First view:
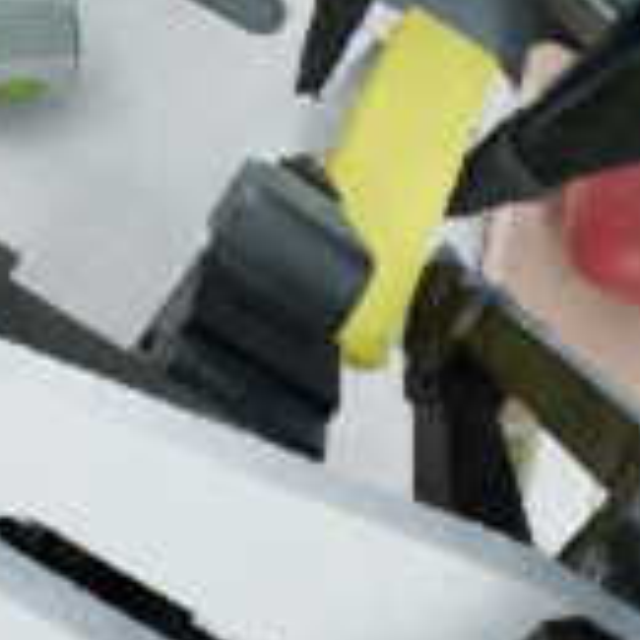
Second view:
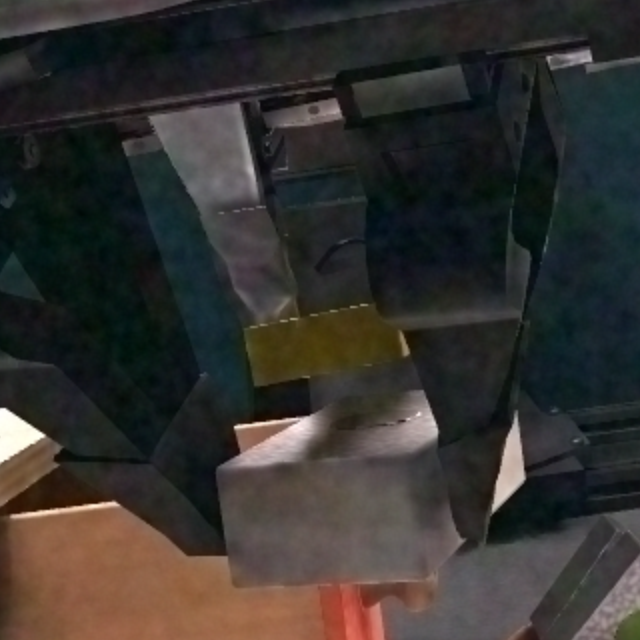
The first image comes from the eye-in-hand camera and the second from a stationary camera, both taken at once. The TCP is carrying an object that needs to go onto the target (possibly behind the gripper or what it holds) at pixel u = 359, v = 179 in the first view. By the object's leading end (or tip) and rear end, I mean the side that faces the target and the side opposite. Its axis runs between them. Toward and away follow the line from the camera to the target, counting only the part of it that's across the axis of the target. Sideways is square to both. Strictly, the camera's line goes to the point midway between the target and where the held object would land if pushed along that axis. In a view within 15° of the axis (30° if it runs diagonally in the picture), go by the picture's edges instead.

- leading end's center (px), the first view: (380, 179)
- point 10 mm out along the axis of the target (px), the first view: (377, 164)
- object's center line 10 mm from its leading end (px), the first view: (401, 167)
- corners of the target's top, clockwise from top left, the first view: (378, 32), (489, 132), (335, 366), (200, 236)
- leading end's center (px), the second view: (356, 362)
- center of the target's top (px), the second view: (371, 418)
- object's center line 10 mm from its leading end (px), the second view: (345, 309)
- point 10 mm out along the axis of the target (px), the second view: (363, 364)
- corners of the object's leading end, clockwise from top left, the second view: (253, 389), (320, 363), (435, 340), (404, 360)
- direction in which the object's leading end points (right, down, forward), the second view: [0.19, 0.98, 0.00]
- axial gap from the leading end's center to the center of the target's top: 1.03 cm
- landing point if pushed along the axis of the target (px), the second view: (364, 416)
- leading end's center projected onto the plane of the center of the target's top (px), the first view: (360, 195)
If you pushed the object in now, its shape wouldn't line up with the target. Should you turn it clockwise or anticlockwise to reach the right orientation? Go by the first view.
Turn it clockwise.
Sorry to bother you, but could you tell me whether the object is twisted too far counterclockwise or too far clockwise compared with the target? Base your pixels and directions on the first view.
Counterclockwise
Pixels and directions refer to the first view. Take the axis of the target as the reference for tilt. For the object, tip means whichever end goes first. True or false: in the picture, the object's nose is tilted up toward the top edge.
True
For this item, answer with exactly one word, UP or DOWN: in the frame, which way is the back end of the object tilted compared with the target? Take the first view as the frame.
DOWN
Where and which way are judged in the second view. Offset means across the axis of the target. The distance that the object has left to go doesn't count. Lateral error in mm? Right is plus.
-1.3 mm
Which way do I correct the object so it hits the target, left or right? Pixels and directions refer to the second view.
right
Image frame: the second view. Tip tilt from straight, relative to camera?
5° toward the camera.
